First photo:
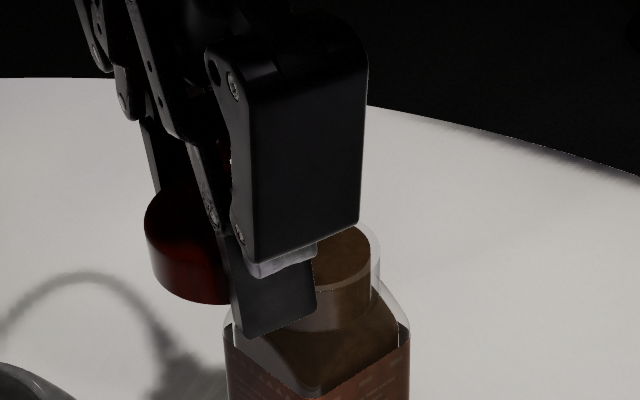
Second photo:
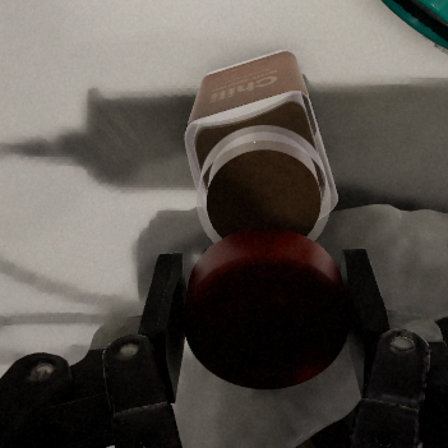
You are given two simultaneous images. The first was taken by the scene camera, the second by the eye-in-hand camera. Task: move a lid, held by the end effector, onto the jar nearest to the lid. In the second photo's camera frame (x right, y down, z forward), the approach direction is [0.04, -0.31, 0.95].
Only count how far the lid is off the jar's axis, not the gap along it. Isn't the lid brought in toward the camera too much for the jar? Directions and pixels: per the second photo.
No
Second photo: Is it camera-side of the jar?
No.
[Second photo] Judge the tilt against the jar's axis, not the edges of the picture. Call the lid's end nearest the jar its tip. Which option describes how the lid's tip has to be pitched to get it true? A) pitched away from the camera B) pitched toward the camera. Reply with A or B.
A
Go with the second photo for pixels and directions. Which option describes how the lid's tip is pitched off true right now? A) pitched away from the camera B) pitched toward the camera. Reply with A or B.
B
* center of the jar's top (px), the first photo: [313, 249]
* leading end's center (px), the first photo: [231, 252]
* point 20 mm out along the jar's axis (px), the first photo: [311, 191]
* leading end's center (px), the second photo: [265, 294]
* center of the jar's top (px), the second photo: [263, 203]
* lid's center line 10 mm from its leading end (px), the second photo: [265, 316]
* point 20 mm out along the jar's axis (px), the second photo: [264, 235]
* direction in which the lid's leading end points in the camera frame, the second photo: [0.04, -0.39, 0.92]
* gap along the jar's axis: 0.76 cm
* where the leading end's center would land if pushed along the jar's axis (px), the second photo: [264, 280]
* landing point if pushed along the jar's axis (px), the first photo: [233, 274]
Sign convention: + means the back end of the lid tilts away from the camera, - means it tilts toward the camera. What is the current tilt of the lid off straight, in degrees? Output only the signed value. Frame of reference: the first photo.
-2
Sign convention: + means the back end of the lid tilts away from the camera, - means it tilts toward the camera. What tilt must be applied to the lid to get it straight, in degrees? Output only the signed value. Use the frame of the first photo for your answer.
+2
